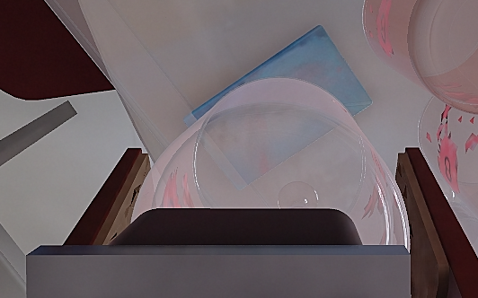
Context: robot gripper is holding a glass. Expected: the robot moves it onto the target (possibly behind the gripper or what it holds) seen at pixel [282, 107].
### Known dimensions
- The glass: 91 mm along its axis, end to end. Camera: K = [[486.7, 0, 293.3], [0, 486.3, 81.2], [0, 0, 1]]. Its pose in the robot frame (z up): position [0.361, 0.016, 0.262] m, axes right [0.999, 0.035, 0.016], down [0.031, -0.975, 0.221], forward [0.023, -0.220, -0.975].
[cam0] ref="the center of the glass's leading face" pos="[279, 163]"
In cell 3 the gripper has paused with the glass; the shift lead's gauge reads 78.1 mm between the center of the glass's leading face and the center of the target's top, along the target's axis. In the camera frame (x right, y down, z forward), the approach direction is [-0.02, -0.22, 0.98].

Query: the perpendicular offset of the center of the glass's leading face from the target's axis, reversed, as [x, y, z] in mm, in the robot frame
[0.9, 0.4, 0.0]
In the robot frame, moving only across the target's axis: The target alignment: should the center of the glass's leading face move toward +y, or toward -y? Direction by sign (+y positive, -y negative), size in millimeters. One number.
0.4
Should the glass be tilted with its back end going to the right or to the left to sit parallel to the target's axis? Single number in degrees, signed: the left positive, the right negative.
-1
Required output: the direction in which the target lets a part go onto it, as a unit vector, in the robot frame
[0.00, 0.00, -1.00]
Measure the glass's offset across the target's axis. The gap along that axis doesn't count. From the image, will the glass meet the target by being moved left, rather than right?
No
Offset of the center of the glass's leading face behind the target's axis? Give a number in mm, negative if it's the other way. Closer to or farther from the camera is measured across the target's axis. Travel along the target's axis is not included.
0.4
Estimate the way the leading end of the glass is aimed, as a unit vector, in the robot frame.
[0.01, -0.20, -0.98]
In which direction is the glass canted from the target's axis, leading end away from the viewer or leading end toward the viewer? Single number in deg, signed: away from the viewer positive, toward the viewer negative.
11
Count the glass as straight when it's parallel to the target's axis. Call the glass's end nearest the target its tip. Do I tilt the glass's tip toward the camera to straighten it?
Yes.
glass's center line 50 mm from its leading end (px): [275, 197]
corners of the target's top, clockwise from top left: [190, 112], [320, 22], [375, 103], [247, 186]
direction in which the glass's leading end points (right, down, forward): [-0.01, -0.02, 1.00]
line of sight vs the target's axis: 16°
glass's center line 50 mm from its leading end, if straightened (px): [276, 229]
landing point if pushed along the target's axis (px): [281, 108]
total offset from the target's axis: 1.0 mm
